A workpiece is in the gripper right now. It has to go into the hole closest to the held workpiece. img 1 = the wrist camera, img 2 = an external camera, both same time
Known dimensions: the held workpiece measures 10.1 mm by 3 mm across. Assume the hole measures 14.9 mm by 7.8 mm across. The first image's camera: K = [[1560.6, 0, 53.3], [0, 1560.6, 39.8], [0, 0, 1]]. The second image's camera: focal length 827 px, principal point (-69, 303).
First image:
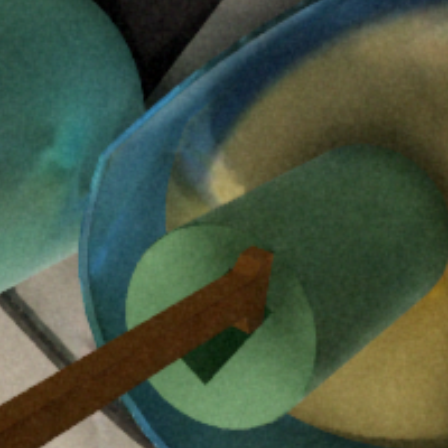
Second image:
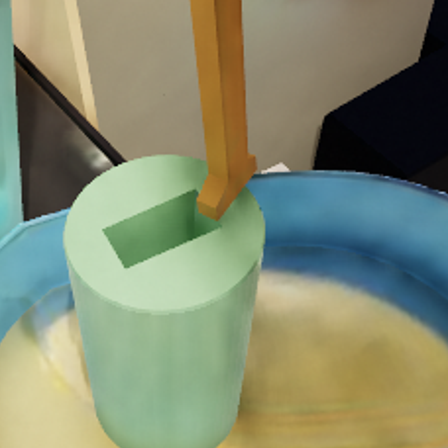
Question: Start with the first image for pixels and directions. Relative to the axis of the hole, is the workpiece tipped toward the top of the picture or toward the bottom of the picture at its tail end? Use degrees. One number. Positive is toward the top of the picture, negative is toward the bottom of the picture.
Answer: -3
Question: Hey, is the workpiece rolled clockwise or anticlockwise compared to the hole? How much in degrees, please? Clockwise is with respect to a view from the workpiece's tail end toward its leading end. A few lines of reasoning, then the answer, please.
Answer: Across its leading end, its midline runs from (247, 281) to (268, 289)
Matched to the hole, that would run from (249, 276) to (265, 294)
So it's rolled about 29° anticlockwise
Final answer: Anticlockwise, 29°
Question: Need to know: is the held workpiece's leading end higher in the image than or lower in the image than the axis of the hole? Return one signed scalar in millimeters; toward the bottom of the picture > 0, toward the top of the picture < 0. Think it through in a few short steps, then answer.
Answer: Leading end at (257, 285), hole at (217, 327)
Gap along the axis ≈ 2.6 mm
Pushed straight in, it lands at (265, 280)
Its miss has a component of 55.0 px toward the top of the picture
Scale that way ≈ 7.49 px/mm
Offset = 55.0 / 7.49 = 7.3 mm
Final answer: -7.3
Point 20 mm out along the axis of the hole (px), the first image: (147, 373)
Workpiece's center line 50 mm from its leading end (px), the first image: (21, 430)
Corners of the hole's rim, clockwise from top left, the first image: (230, 267), (273, 311), (205, 385), (164, 341)
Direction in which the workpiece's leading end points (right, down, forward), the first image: [0.58, -0.17, 0.80]
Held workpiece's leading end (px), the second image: (227, 191)
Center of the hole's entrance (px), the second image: (161, 228)
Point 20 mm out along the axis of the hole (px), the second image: (159, 132)
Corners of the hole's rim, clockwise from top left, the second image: (100, 229), (195, 188), (223, 226), (125, 269)
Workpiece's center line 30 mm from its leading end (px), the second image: (214, 26)
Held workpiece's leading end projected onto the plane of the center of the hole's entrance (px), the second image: (226, 203)
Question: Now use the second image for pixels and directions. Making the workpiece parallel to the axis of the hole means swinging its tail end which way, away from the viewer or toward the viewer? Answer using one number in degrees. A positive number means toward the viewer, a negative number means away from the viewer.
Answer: -1
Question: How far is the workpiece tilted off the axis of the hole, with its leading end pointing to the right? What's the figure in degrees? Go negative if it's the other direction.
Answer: +6
